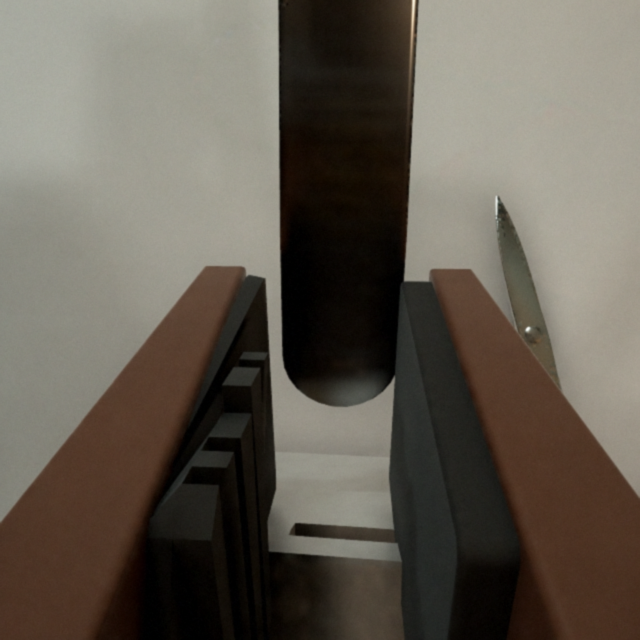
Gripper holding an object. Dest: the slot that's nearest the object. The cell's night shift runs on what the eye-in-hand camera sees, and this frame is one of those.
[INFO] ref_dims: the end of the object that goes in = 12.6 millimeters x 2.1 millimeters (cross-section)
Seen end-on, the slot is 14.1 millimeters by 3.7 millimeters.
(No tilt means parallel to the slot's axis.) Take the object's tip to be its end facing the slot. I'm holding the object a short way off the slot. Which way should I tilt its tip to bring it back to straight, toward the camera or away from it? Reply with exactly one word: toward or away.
toward
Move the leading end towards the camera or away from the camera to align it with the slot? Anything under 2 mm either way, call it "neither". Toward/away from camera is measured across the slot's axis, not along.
towards
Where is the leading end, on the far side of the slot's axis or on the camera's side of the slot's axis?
far side
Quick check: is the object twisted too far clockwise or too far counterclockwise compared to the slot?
counterclockwise
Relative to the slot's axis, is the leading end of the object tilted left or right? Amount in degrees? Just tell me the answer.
left, 1 degree
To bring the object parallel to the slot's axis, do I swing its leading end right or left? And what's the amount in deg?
right, 1 degree
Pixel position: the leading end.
(339, 401)
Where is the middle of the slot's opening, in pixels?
(358, 533)
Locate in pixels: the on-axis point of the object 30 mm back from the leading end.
(345, 124)
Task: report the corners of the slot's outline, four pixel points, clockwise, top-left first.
(294, 522), (428, 531), (429, 545), (287, 535)
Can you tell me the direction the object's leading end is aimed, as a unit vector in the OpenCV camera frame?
[0.00, 0.90, 0.43]
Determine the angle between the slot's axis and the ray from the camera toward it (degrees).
69 degrees
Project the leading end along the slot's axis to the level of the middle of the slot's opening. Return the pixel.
(338, 510)
